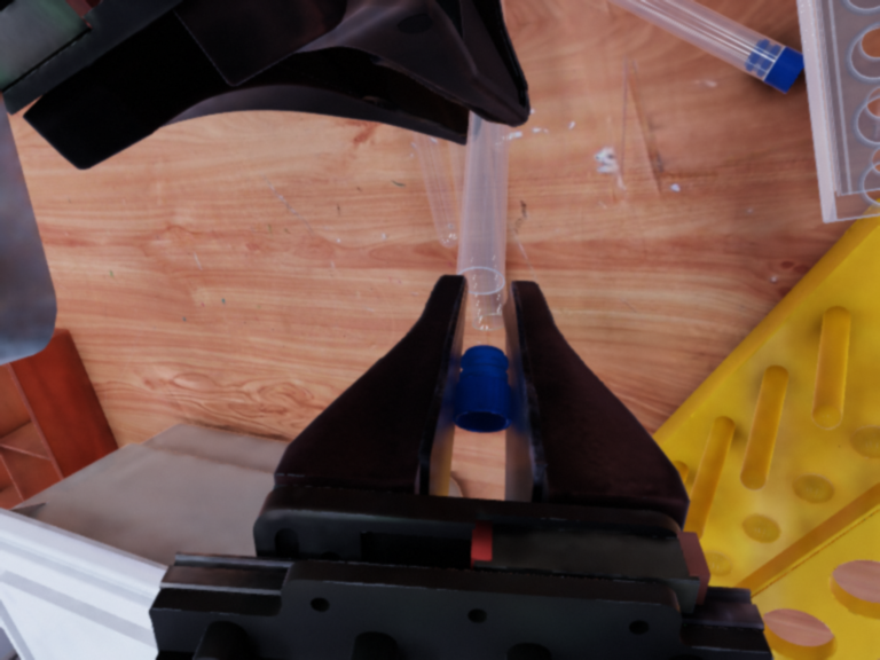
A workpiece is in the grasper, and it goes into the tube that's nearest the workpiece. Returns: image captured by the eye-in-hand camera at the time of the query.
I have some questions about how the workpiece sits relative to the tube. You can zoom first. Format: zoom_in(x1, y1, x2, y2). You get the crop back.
zoom_in(370, 270, 590, 490)
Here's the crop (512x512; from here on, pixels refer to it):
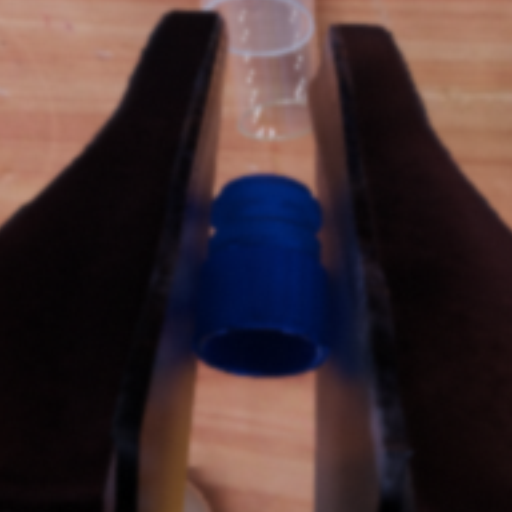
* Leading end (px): (266, 196)
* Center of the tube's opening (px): (256, 26)
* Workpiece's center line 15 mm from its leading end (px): (261, 336)
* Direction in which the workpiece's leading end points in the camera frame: [0.07, -0.87, 0.49]
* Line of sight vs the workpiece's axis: 62.2°
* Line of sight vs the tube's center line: 57.0°
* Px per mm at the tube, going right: 9.5

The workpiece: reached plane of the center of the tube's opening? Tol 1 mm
No
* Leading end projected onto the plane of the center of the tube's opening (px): (275, 25)

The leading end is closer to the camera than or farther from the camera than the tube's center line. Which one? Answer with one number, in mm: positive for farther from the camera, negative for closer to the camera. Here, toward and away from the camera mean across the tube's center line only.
0

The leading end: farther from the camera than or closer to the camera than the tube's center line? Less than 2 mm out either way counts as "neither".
neither

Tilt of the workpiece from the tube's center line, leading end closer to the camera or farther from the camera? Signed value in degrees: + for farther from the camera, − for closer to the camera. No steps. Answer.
0.8

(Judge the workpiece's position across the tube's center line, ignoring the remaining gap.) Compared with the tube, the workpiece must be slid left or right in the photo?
Left

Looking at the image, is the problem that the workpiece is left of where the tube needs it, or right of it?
It's right of it.
